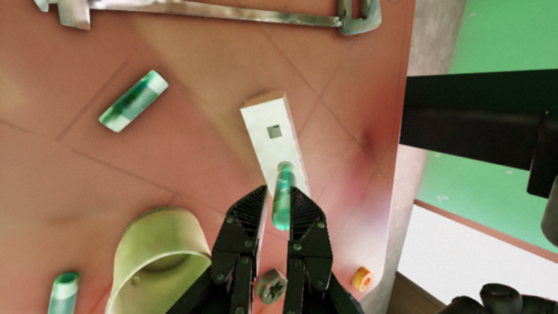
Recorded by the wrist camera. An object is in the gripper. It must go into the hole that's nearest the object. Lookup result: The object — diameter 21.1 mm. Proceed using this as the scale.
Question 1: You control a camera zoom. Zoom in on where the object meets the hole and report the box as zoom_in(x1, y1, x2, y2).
zoom_in(230, 120, 350, 240)
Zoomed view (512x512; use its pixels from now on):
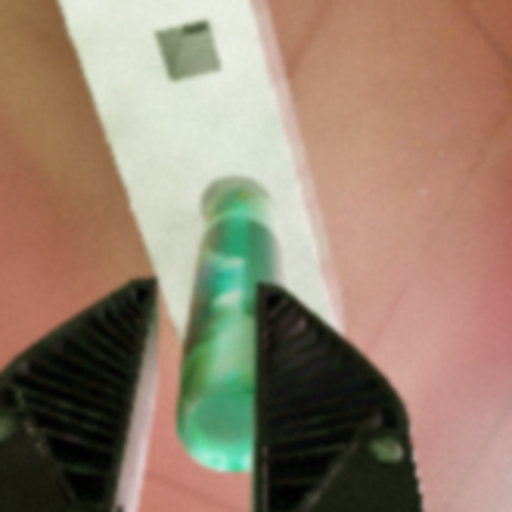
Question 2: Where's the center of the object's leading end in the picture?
(242, 219)
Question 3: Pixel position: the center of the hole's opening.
(235, 207)
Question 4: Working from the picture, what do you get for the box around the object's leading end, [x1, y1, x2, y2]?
[206, 185, 279, 253]
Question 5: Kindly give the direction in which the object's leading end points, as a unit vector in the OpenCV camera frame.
[0.06, -0.33, 0.94]
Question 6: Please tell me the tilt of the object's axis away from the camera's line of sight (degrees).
23°
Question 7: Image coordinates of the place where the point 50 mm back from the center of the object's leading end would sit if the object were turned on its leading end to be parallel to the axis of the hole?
(231, 335)
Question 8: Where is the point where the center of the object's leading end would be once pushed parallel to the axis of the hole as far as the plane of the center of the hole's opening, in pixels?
(247, 170)
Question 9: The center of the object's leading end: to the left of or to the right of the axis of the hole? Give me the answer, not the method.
right
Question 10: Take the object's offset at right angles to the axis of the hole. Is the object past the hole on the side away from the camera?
No
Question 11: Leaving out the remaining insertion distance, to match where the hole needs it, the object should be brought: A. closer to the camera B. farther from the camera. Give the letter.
B
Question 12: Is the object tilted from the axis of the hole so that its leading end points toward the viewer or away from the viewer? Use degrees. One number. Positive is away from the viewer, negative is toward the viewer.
8
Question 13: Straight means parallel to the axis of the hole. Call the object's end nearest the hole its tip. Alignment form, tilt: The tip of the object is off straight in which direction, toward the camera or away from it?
The tip is off straight by 8° away from the camera.
